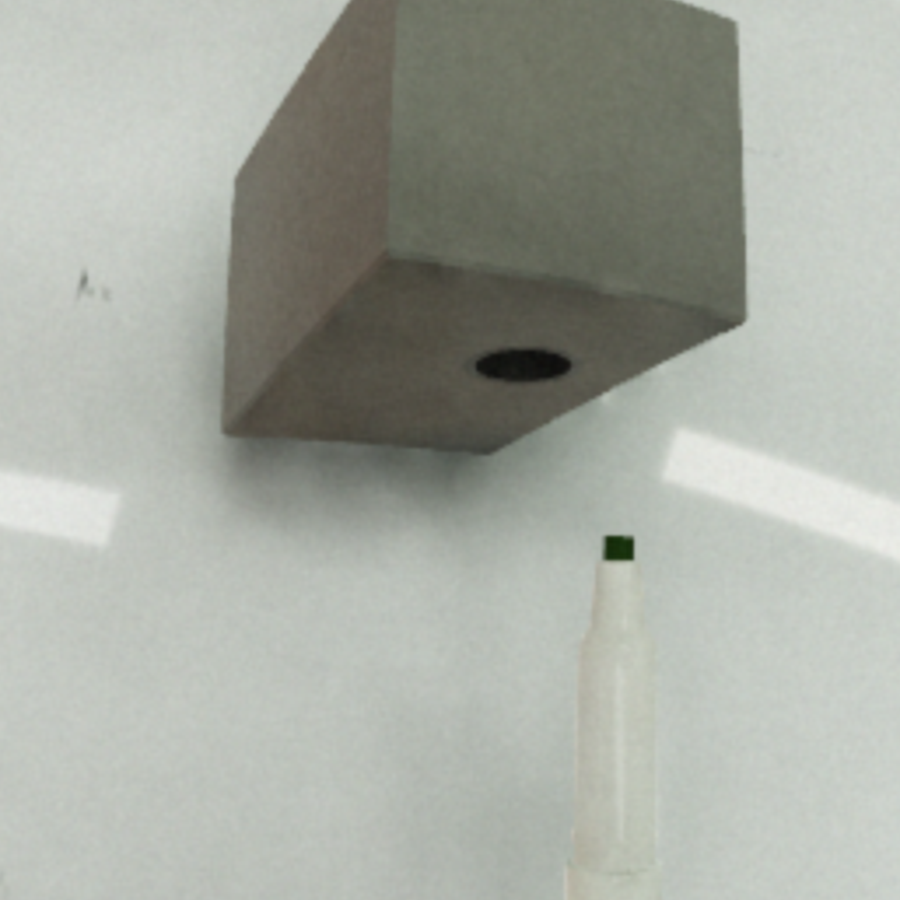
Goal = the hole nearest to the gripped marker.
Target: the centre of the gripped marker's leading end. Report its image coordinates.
[619, 536]
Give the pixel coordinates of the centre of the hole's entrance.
[523, 366]
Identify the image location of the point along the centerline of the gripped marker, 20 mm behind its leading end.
[616, 738]
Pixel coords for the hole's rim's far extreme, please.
[525, 380]
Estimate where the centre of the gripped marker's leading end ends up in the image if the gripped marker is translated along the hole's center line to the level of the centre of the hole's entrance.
[617, 309]
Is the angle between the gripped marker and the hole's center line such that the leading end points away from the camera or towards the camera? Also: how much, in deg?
11° towards
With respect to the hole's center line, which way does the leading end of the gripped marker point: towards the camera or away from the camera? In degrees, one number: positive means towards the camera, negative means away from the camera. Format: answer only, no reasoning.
11
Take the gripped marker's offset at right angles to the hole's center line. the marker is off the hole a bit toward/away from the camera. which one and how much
toward, 18 mm
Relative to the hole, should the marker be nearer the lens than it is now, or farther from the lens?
Farther
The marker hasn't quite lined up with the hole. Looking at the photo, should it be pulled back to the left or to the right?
It should be pulled back to the left.
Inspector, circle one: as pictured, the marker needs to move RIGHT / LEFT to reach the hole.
Left
